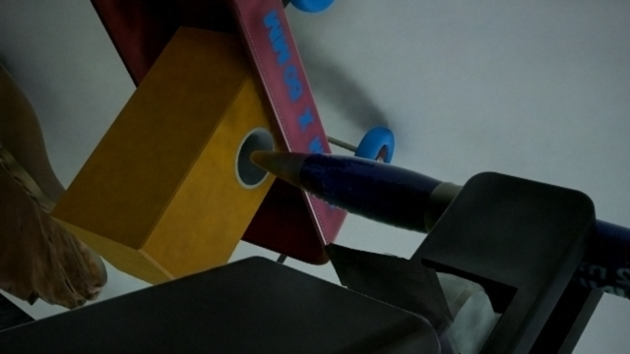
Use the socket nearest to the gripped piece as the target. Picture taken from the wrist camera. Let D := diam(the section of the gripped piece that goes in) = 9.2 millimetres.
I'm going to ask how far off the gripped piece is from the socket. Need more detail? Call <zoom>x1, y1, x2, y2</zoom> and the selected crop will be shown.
<zoom>180, 20, 410, 250</zoom>
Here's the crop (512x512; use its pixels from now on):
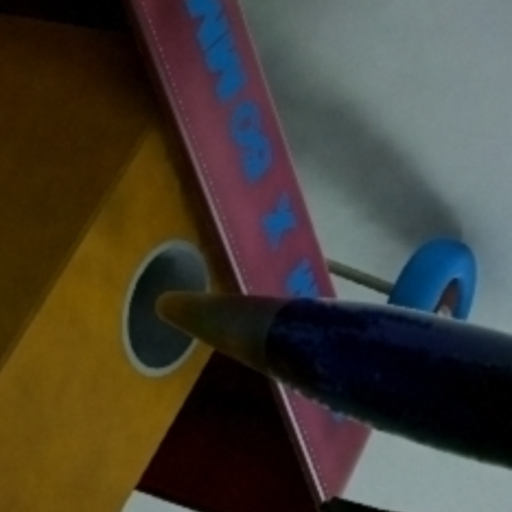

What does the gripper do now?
Swing the gripped piece's tail end 9° away from the camera, pivoting on its leading end. Shift the gripped piece 0.0090 m away from the camera. Then slide it straight in.

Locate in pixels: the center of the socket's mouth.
(167, 308)

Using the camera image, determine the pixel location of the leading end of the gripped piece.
(162, 304)

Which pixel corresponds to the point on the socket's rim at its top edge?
(184, 248)

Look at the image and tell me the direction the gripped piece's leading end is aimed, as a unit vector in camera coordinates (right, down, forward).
[-0.73, -0.21, 0.65]

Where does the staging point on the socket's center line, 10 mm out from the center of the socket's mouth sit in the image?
(241, 328)

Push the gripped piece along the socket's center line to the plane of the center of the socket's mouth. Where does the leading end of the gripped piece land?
(119, 292)

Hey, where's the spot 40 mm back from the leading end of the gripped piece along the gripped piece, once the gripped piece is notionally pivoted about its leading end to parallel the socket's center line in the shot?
(507, 397)

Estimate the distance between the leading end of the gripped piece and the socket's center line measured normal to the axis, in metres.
0.0090 m
